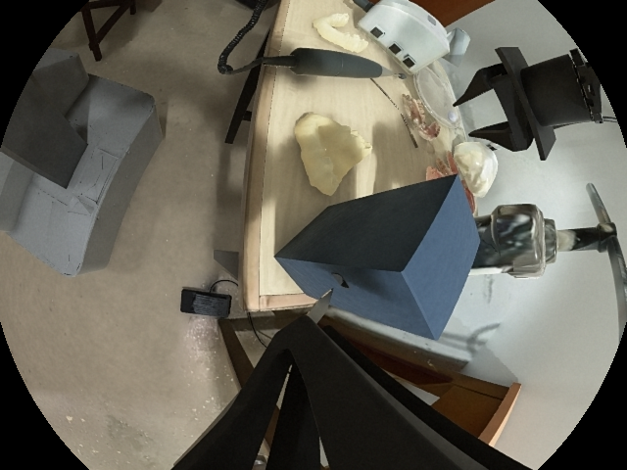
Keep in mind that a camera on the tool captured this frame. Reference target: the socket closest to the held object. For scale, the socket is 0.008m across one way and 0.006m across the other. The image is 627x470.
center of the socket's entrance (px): (340, 281)
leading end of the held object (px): (333, 288)
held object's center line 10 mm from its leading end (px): (318, 309)
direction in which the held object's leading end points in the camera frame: [0.57, -0.68, 0.45]
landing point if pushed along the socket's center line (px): (343, 276)

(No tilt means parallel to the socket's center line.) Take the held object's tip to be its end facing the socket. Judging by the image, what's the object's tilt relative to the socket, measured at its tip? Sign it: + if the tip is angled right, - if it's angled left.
-6.1°

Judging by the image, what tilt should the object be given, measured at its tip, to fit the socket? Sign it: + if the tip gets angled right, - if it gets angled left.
6.1°

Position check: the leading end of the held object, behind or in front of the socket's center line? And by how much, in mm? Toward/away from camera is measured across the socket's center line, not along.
6 mm in front

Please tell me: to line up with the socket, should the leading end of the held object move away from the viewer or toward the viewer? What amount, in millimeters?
6 mm away
